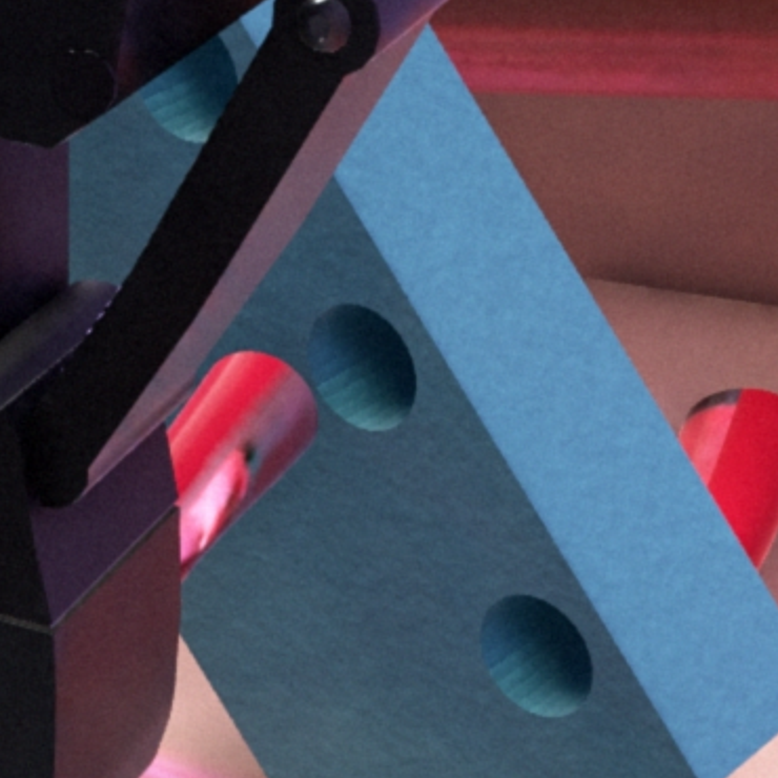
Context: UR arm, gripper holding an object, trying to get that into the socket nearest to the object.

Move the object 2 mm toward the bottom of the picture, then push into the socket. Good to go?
No. Tilt the object's back end 13° toward the top of the picture and 13° further from the camera, pivoting on its leading end. Then make that move, and push it straight in.
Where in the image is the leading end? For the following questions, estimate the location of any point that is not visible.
(261, 407)
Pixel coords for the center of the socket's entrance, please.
(361, 367)
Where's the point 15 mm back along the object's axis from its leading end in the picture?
(219, 462)
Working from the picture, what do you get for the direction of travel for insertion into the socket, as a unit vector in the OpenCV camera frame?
[0.61, -0.41, 0.68]
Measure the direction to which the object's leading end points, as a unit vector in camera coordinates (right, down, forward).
[0.34, -0.52, 0.79]
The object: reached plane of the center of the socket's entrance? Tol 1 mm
no
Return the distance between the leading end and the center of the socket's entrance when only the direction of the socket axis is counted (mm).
20
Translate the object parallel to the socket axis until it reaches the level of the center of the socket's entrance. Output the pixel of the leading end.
(355, 352)
